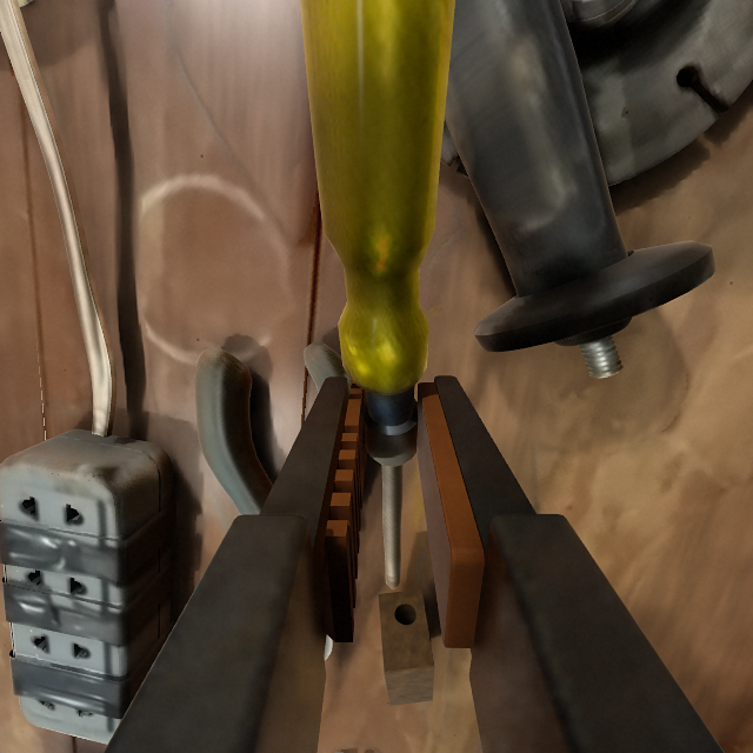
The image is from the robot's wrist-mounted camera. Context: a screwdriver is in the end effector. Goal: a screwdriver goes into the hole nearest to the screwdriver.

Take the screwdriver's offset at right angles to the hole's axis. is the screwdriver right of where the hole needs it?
no
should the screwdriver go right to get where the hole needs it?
yes
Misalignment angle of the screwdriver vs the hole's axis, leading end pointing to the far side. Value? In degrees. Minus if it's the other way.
3
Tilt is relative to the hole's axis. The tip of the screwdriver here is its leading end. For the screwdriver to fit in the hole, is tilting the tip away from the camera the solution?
No
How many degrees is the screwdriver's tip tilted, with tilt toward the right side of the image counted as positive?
-3°
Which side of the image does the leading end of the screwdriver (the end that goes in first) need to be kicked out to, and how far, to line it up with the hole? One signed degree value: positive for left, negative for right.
-3°
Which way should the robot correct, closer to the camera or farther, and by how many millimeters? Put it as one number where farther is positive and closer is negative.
-6 mm
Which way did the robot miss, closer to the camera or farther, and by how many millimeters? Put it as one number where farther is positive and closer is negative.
+6 mm
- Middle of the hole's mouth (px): [405, 614]
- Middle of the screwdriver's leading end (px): [392, 587]
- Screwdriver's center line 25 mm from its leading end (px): [393, 551]
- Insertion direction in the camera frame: [0.07, 0.79, 0.61]
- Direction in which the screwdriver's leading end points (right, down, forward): [0.02, 0.76, 0.65]
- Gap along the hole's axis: 7 mm
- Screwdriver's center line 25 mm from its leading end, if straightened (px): [389, 547]
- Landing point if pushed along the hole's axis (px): [393, 596]
